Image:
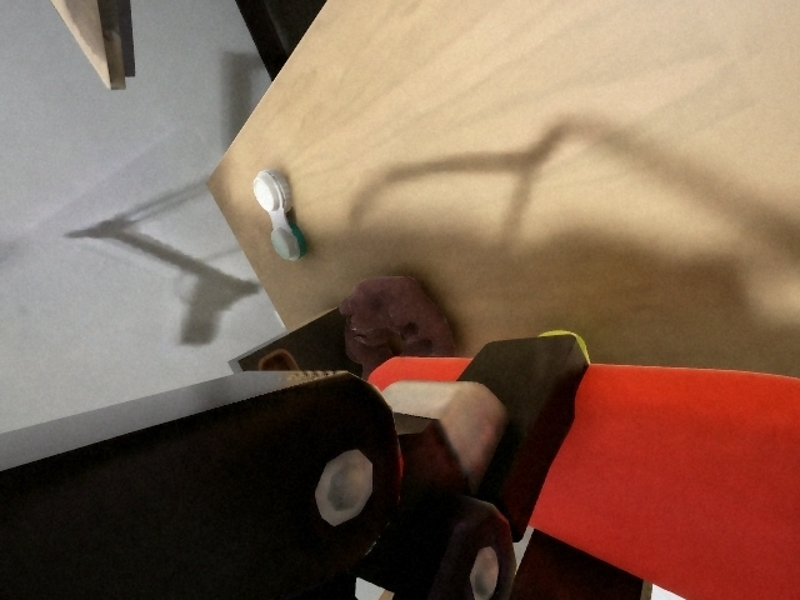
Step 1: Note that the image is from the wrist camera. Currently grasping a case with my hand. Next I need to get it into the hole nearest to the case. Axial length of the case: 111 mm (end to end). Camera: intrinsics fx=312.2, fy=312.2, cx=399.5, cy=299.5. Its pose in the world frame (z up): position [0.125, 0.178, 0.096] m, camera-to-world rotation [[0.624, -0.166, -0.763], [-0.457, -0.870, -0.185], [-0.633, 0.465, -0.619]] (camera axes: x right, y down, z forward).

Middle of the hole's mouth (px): (286,383)
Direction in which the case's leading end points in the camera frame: [-0.57, 0.14, 0.81]
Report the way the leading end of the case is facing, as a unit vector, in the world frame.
[-1.00, -0.01, -0.08]
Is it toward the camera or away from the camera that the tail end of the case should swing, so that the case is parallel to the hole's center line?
Away
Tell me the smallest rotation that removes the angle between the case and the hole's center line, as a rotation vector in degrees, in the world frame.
[0, 4, -1]
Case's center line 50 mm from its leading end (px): (524,443)
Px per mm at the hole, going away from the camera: 1.4
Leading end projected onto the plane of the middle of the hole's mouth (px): (283,391)
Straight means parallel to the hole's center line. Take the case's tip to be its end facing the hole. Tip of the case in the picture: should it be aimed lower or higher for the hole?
lower
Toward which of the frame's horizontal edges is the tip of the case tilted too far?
Toward the top edge
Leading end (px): (404,411)
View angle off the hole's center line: 19°
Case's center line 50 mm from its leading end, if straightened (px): (531,433)
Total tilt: 4°
